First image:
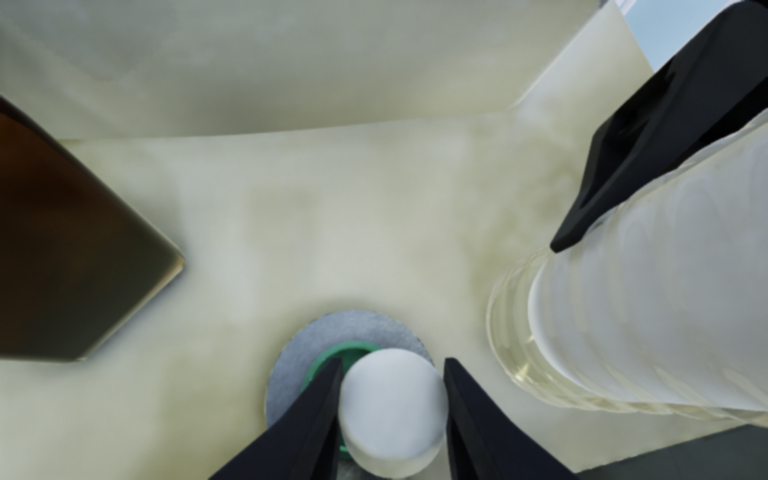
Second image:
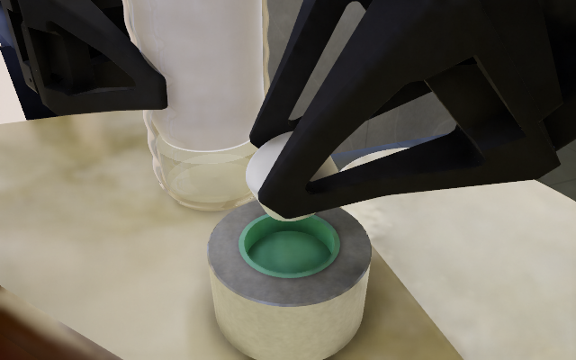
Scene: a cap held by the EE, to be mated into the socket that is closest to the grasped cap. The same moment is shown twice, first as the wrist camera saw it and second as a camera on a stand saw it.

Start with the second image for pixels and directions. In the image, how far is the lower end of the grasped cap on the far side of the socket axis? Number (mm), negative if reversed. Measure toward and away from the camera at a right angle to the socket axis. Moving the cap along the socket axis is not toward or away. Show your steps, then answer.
Leading end at (299, 187), socket at (289, 240)
Gap along the axis ≈ 16.3 mm
Pushed straight in, it lands at (299, 222)
Its miss has a component of 18.6 px further from the camera
Scale that way ≈ 1.7 px/mm
Offset = 18.6 / 1.7 = 10.9 mm
=> 10.9

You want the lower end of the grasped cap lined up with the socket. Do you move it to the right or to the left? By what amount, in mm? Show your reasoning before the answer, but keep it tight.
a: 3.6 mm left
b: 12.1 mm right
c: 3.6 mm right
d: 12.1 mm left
Leading end at (299, 187), socket at (289, 240)
Gap along the axis ≈ 16.3 mm
Pushed straight in, it lands at (299, 222)
Its miss has a component of 9.5 px to the right
Scale that way ≈ 2.66 px/mm
Offset = 9.5 / 2.66 = 3.6 mm
=> a

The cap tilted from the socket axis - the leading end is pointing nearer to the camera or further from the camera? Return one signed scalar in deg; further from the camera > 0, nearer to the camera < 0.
14

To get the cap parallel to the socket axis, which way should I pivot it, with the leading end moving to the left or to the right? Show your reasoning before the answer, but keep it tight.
Leading end at (299, 187)
10 mm back along its center line: (288, 169)
If it were straight, that would be at (300, 163)
The difference has a component of 11.1 px to the left
At about 2.84 px/mm, that's 11.1 / 2.84 = 3.9 mm
Its tail end leans asin(3.9 / 10) = 23° that way, so its leading end points to the right
=> Left
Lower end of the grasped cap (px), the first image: (393, 418)
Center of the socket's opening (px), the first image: (355, 396)
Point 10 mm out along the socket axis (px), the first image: (357, 397)
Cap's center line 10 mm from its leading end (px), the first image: (392, 405)
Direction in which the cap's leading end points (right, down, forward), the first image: [0.03, 0.72, 0.69]
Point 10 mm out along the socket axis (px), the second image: (289, 219)
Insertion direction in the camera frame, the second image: [0.00, 0.84, 0.54]
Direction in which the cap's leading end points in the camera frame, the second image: [0.40, 0.64, 0.66]
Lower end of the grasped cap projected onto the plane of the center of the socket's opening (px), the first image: (385, 414)

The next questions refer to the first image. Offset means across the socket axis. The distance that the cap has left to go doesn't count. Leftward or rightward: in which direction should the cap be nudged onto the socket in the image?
Leftward

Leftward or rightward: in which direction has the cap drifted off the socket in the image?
Rightward
